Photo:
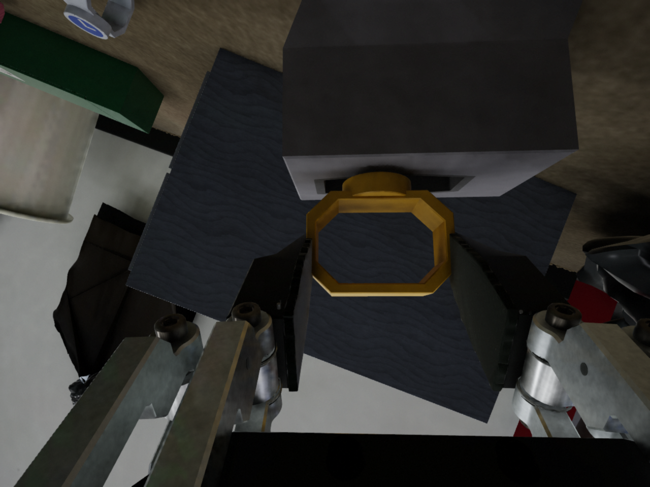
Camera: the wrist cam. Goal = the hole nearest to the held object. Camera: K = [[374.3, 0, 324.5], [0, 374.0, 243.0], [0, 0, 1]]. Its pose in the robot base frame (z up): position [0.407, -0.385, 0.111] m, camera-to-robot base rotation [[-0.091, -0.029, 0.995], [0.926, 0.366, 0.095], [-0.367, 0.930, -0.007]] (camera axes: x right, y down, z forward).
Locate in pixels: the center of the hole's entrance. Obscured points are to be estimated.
[390, 185]
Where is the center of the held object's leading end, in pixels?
[376, 184]
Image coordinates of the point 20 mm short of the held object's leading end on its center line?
[377, 239]
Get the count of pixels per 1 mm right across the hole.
2.6
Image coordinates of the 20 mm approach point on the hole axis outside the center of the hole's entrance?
[392, 236]
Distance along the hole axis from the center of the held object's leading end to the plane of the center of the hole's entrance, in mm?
3.2 mm
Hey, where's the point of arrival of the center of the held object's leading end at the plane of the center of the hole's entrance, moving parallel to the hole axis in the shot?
[375, 175]
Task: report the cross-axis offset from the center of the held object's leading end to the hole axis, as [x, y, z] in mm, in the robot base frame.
[12.4, 8.8, -1.3]
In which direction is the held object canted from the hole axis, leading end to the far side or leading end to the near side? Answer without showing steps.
far side
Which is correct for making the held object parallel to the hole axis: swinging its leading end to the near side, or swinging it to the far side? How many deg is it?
near side, 4°
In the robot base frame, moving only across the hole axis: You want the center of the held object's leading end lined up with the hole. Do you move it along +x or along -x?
+x
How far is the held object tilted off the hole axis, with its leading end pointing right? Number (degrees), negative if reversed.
0
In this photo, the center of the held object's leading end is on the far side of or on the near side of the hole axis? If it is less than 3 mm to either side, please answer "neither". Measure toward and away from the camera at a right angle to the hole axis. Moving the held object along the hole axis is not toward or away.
near side
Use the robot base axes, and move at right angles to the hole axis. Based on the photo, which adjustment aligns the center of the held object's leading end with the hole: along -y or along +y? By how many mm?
+y, 8.8 mm
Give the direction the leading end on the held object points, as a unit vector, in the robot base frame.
[0.23, -0.34, -0.91]
